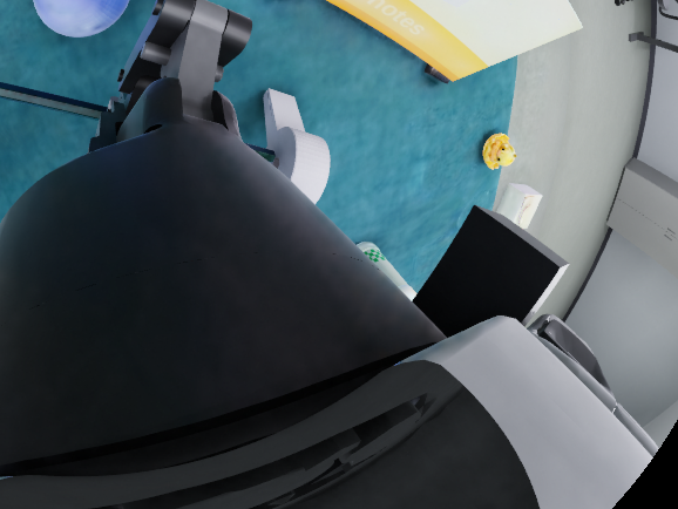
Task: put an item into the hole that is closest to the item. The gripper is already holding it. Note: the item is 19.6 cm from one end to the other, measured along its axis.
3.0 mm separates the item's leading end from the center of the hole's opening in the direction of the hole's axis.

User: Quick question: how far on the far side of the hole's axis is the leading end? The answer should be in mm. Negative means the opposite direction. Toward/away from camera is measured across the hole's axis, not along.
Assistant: 2.5

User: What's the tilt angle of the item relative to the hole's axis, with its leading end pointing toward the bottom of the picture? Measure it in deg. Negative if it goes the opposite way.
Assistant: 0

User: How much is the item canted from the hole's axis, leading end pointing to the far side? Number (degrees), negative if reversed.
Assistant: 9

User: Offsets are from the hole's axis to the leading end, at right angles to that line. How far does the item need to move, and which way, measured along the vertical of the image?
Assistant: 4.7 mm toward the bottom

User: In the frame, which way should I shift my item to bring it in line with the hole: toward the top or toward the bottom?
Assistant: bottom
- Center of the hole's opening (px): (275, 165)
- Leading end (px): (271, 156)
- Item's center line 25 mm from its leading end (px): (238, 148)
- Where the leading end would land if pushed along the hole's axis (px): (275, 157)
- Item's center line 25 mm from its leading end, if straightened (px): (236, 147)
